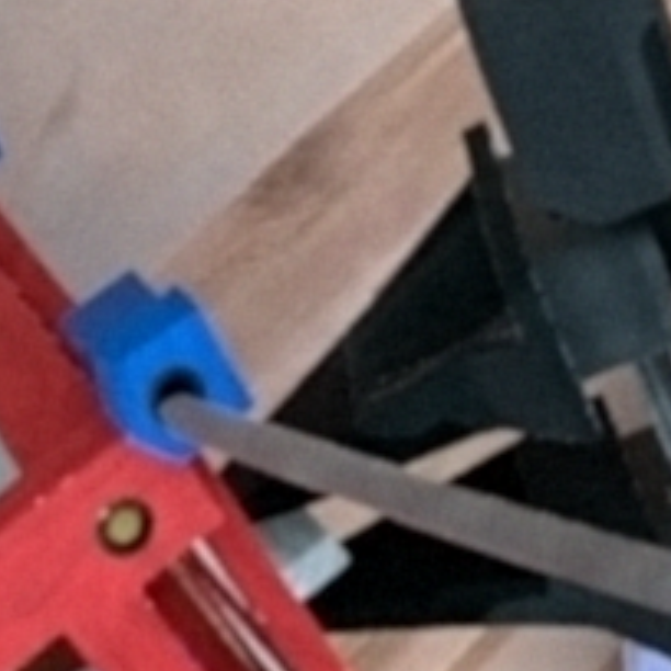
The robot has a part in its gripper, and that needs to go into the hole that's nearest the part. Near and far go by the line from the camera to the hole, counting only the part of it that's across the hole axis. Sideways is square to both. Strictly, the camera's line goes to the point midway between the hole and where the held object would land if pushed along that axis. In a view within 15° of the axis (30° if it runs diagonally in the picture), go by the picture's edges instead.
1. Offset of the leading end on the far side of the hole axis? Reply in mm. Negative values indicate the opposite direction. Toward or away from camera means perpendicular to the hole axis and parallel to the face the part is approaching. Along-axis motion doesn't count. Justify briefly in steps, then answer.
Leading end at (168, 410), hole at (176, 396)
Gap along the axis ≈ 4.8 mm
Pushed straight in, it lands at (153, 393)
Its miss has a component of 18.4 px closer to the camera
Scale that way ≈ 7.38 px/mm
Offset = 18.4 / 7.38 = 2.5 mm
So: -2.5
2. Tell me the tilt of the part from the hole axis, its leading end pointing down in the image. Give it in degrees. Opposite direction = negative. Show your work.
Leading end at (168, 410)
50 mm back along its center line: (410, 498)
If it were straight, that would be at (366, 622)
The difference has a component of 118.0 px up in the image
At about 10.65 px/mm, that's 118.0 / 10.65 = 11.1 mm
Its back end leans asin(11.1 / 50) = 13° that way, so its leading end points down in the image
So: 13
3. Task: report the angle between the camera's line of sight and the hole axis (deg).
32 deg
